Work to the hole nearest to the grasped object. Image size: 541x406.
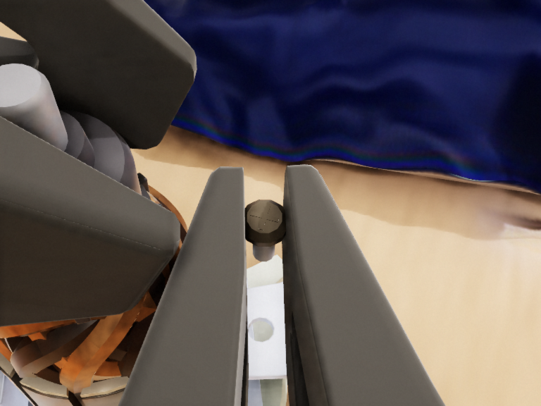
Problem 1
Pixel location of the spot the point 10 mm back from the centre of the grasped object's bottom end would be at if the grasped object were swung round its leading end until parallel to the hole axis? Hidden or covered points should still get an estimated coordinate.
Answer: [266, 207]
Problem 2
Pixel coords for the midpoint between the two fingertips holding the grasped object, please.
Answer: [263, 197]
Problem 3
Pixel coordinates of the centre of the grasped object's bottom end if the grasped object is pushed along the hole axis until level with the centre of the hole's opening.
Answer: [258, 339]
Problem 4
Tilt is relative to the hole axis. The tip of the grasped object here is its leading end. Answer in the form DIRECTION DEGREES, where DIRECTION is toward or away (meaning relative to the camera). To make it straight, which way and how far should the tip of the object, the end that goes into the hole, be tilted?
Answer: toward 7
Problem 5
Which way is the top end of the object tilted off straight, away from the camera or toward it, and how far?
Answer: Toward the camera, 7 degrees
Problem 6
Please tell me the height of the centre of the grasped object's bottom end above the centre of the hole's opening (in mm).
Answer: 27.3
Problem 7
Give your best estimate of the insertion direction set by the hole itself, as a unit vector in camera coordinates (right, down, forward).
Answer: [-0.04, 0.58, 0.81]
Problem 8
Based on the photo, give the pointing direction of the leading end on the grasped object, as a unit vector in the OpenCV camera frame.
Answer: [-0.02, 0.48, 0.88]
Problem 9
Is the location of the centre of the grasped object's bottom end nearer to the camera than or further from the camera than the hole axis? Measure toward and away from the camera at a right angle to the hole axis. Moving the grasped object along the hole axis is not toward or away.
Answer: nearer
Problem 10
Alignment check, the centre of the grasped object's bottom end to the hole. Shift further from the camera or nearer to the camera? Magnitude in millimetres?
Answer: 1.7 mm further
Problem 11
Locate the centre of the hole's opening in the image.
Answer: [260, 329]
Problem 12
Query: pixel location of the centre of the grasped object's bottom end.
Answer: [263, 253]
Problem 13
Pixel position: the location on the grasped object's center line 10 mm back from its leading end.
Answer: [264, 216]
